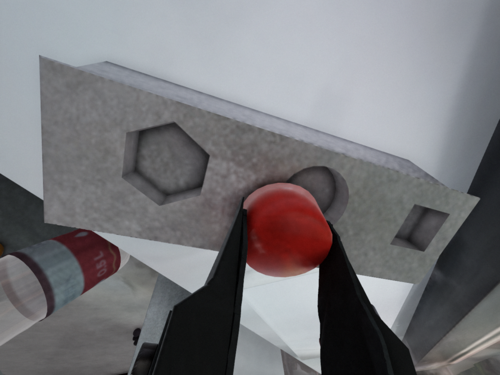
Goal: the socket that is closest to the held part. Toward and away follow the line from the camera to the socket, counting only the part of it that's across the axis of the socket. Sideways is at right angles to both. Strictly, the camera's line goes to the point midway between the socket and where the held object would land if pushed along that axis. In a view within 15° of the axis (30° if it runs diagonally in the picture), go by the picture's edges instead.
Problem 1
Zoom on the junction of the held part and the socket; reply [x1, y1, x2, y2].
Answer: [90, 70, 370, 350]
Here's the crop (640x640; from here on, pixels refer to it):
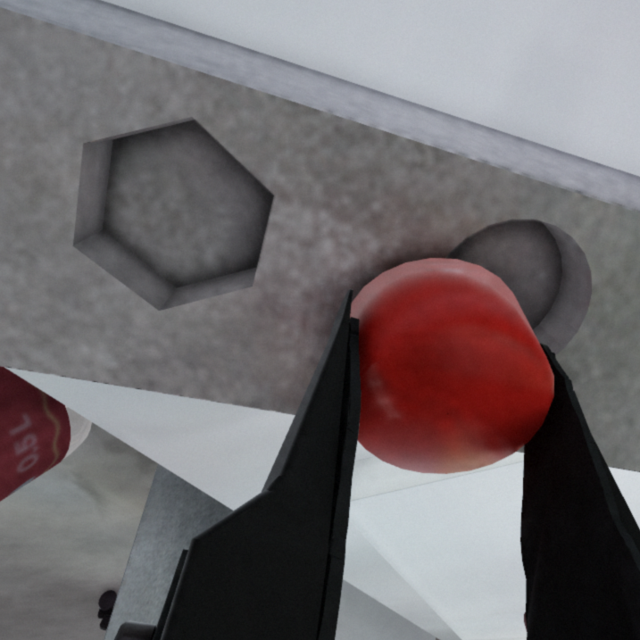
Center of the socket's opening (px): [510, 303]
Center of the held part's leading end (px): [431, 334]
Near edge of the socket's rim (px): [462, 240]
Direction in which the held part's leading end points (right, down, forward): [0.00, -0.52, 0.86]
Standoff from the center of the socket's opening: 5.8 mm
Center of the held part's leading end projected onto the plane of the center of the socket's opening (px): [423, 319]
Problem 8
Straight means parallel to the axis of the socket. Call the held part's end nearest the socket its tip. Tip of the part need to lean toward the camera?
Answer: No
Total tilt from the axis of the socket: 13 deg
